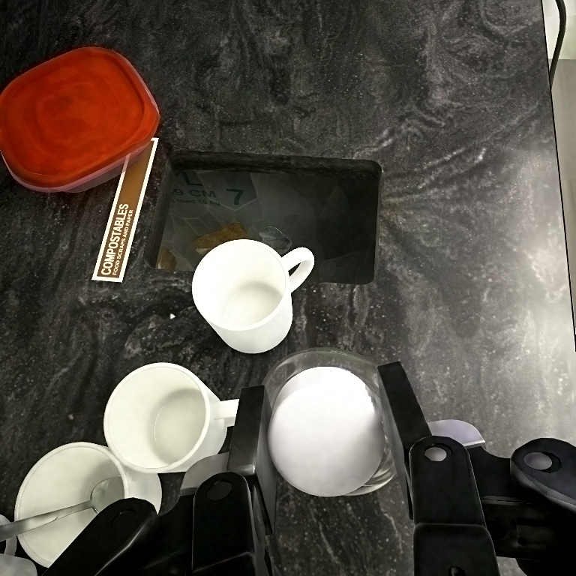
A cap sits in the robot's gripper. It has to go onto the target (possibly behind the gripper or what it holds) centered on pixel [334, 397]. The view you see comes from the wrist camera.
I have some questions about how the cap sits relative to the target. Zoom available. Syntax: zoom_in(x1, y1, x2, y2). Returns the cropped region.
zoom_in(210, 280, 420, 490)
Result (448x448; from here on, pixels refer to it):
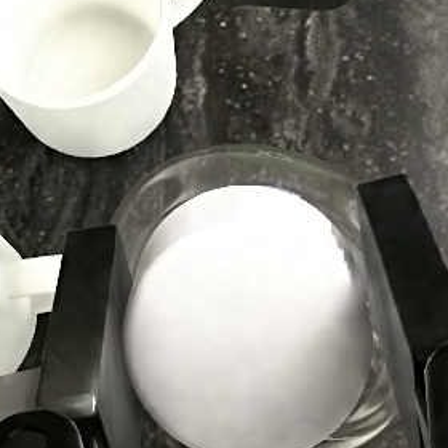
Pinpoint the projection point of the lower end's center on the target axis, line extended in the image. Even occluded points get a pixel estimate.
(266, 238)
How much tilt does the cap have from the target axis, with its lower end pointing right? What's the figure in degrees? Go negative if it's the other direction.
1
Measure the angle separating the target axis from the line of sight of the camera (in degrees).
9°
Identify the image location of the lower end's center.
(247, 295)
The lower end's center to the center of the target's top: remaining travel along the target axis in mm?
Hard to tell when looking along the axis: probably 7 to 24 mm. A side view would settle it.
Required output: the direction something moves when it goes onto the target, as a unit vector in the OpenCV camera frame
[0.07, 0.37, 0.93]
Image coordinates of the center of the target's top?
(264, 250)
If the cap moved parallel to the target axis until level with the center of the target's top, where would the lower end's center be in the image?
(246, 304)
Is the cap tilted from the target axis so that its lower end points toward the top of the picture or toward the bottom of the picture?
up
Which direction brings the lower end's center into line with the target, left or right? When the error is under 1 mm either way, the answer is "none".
right
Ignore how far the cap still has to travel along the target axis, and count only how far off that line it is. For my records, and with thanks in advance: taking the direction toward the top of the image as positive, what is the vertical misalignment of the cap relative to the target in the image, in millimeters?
-8.0 mm
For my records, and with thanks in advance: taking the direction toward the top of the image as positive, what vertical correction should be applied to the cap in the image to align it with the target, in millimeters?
+8.0 mm
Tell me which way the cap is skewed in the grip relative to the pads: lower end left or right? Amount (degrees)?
right, 1°
